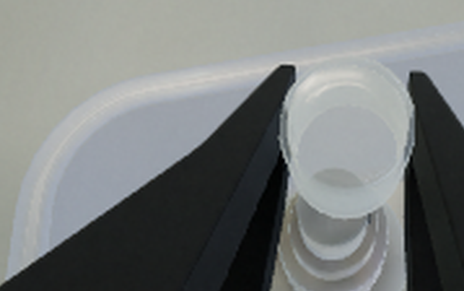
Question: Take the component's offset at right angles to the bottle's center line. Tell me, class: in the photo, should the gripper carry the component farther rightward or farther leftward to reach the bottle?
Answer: It should carry it farther leftward.

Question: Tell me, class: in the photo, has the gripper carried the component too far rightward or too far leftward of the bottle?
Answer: It has carried it too far rightward.

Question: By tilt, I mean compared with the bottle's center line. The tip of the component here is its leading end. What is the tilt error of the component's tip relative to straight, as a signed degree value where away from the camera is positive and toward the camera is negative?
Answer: +7°

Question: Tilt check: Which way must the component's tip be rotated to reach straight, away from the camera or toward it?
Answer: The tip must be rotated 7° toward the camera.

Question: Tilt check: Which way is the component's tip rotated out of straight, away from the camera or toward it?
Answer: The tip is rotated 7° away from the camera.

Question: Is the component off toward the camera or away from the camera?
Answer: away from the camera

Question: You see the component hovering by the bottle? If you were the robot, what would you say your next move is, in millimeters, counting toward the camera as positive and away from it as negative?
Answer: +7.8 mm
